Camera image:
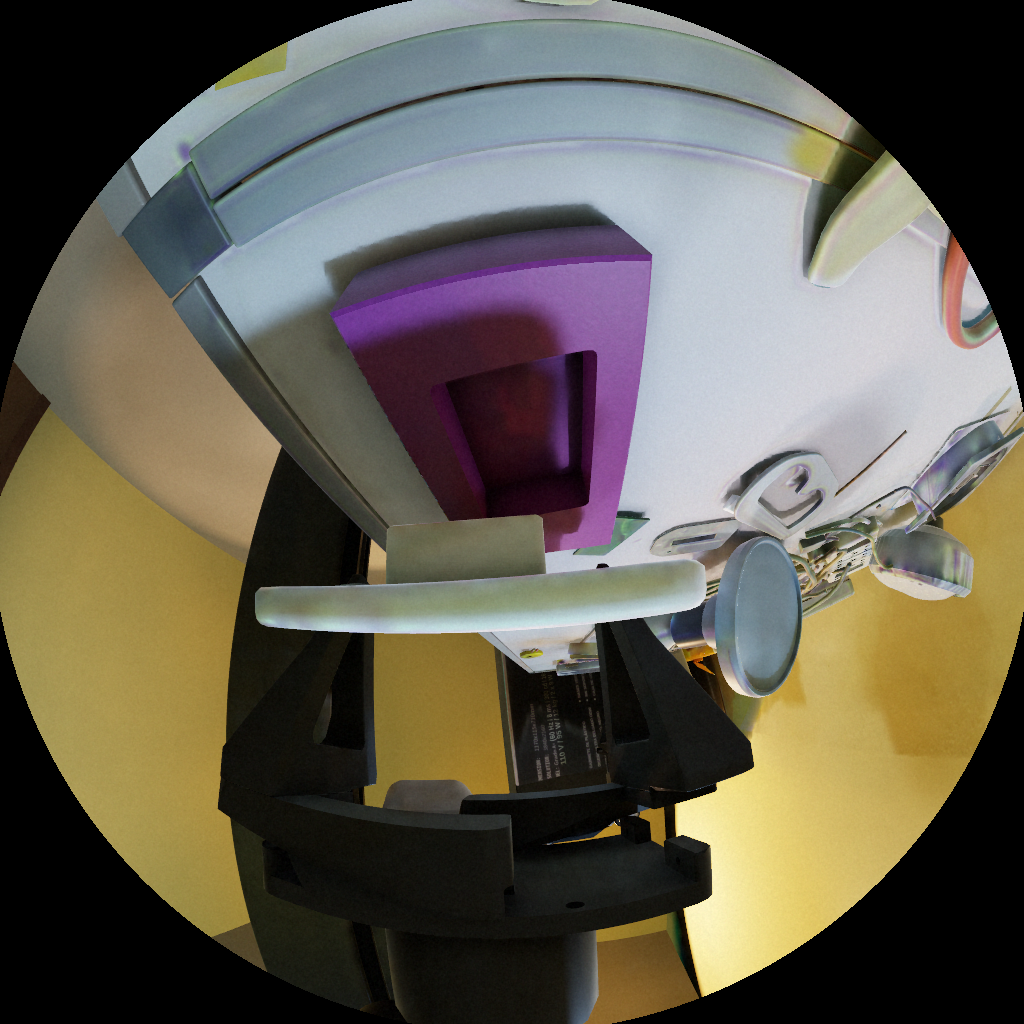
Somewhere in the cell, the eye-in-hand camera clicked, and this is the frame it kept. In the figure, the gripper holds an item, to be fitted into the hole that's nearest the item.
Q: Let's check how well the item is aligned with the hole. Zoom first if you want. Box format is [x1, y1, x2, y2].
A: [220, 170, 730, 680]
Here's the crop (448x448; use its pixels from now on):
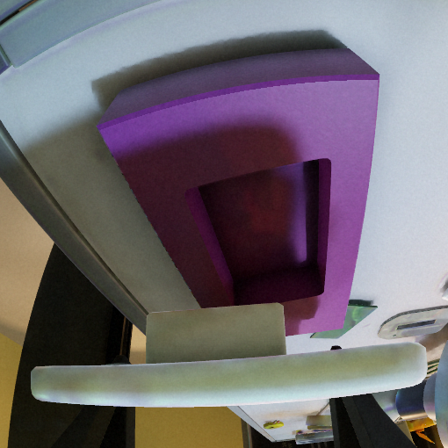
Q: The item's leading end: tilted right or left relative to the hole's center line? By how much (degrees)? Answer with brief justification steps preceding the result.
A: Leading end at (224, 330)
20 mm back along its center line: (227, 391)
If it were straight, that would be at (226, 389)
The difference has a component of 0.5 px left
At about 3.24 px/mm, that's 0.5 / 3.24 = 0.2 mm
Its tail end leans asin(0.2 / 20) = 1° that way, so its leading end points right
Final answer: Right, 1°
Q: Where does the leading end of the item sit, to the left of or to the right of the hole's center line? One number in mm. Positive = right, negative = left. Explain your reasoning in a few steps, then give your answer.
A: Leading end at (224, 330), hole at (270, 253)
Gap along the axis ≈ 15.6 mm
Pushed straight in, it lands at (223, 289)
Its miss has a component of 48.9 px left
Scale that way ≈ 3.07 px/mm
Offset = 48.9 / 3.07 = 15.9 mm
Final answer: -15.9
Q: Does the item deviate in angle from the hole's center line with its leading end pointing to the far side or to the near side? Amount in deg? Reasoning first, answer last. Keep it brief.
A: If it were straight, the item would be seen about 65° from end-on
It's seen about 77° from end-on
Its tail end leans 77 - 65 = 12° to the far side, so its leading end points to the near side
Final answer: Near side, 12°
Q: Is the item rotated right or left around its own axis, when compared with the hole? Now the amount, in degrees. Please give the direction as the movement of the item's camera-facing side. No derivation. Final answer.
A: Right, 7°
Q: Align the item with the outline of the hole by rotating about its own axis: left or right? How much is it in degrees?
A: Left, 7°
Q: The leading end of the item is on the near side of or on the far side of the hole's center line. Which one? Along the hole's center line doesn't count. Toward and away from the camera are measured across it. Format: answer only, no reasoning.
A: Far side
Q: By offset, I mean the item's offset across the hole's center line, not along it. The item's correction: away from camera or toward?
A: Toward the camera.
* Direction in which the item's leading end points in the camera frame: [-0.06, -0.95, 0.31]
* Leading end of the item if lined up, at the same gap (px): (275, 297)
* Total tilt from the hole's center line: 12°
